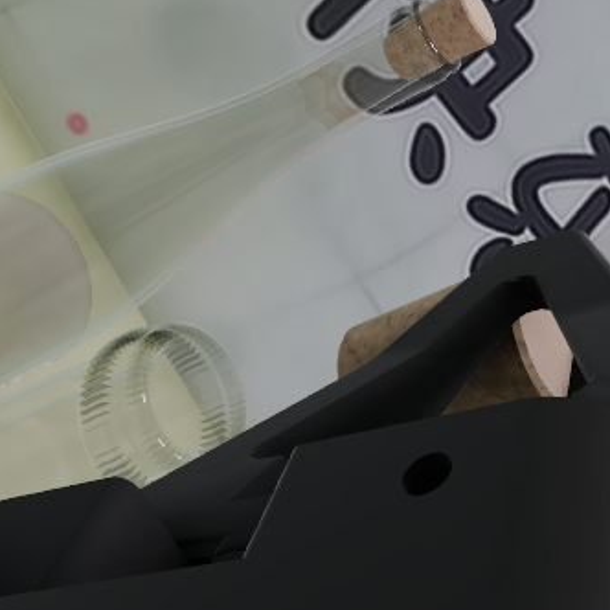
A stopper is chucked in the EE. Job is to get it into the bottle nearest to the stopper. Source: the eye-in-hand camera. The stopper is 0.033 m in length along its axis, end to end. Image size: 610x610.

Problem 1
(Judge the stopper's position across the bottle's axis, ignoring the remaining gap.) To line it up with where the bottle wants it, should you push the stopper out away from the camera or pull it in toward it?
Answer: Push out
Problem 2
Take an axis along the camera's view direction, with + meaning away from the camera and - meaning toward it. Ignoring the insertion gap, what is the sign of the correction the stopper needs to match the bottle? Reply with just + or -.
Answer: +
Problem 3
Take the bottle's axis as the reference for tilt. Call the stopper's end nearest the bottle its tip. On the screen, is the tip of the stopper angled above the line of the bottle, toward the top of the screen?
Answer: Yes
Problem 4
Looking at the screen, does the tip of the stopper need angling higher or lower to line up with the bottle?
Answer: Lower
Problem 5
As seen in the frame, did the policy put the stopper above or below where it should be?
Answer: Below
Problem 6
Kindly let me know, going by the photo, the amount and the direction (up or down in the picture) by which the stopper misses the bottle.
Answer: Down, 8.8 mm
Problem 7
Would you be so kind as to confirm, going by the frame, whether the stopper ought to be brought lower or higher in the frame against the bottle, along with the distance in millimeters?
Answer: Higher, 8.8 mm
